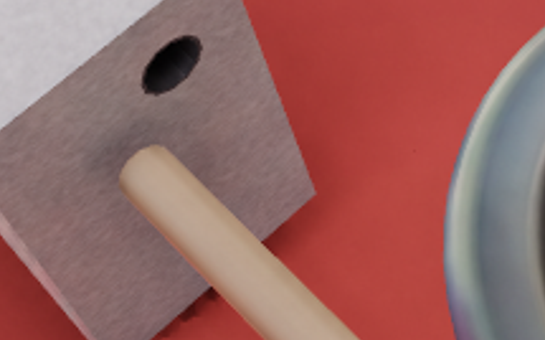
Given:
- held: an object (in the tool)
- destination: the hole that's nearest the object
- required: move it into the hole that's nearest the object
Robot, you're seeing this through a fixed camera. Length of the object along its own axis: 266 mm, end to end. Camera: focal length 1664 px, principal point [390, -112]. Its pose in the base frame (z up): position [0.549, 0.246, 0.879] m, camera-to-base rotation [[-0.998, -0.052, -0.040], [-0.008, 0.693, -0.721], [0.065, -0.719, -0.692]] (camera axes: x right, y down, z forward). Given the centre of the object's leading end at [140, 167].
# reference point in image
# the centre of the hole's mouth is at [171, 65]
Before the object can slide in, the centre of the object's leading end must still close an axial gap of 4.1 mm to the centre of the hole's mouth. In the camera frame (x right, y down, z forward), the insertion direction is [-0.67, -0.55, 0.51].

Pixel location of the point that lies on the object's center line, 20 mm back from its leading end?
[254, 282]
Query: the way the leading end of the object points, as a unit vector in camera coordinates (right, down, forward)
[-0.67, -0.51, 0.54]
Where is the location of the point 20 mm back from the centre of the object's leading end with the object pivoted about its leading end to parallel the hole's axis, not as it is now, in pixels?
[253, 288]
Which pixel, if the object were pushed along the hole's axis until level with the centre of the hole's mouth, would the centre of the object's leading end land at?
[119, 144]
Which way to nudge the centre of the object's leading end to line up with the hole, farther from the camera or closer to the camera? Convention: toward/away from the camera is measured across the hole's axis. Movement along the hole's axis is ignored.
closer
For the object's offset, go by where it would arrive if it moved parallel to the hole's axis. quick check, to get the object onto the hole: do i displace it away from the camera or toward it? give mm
toward the camera, 4.4 mm
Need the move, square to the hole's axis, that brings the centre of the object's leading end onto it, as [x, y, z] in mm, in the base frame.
[-5.6, -5.0, 8.1]
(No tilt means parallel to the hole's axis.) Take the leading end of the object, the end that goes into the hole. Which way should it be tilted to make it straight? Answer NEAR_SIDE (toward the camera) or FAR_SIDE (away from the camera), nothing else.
NEAR_SIDE
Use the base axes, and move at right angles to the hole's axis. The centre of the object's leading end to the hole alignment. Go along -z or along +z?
+z
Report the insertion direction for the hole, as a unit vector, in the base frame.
[0.67, -0.74, 0.00]
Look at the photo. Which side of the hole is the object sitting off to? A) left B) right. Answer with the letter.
A
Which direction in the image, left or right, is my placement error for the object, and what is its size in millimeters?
Left, 10.1 mm
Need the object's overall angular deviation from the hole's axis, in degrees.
2.9°
